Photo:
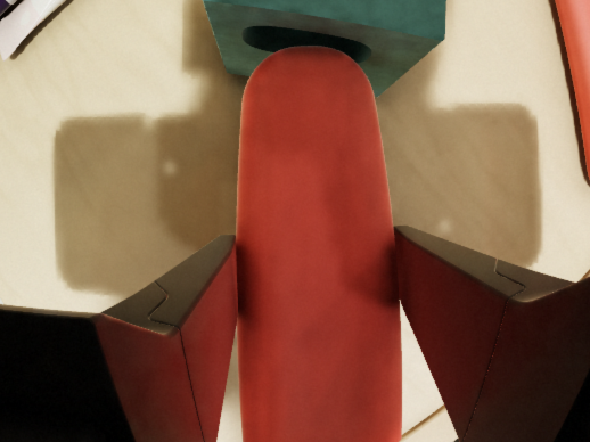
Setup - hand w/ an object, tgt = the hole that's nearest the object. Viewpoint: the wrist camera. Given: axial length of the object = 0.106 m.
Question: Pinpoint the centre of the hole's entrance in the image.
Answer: [306, 45]
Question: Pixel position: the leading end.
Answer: [305, 51]
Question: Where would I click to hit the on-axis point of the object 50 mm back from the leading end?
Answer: [315, 241]
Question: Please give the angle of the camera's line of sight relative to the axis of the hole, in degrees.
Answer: 70 degrees
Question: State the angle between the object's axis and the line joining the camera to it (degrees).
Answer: 68 degrees
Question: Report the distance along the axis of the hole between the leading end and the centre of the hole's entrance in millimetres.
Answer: 2.6 mm
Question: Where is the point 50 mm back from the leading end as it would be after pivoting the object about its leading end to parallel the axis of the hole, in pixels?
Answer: [277, 238]
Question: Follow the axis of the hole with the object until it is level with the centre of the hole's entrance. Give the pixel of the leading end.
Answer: [306, 42]
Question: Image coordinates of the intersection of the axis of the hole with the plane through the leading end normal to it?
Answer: [305, 54]
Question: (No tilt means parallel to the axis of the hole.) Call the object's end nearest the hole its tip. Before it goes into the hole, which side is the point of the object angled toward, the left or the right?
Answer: It's angled toward the left.
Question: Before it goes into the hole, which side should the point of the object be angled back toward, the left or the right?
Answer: It should be angled back toward the right.
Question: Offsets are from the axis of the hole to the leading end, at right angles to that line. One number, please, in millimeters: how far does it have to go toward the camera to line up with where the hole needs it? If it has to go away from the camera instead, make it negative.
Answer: -2.2 mm
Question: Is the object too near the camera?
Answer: Yes
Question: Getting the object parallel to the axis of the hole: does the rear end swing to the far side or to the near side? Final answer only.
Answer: Far side
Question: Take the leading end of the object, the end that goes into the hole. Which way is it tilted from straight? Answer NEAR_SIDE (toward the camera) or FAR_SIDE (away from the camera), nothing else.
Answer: FAR_SIDE
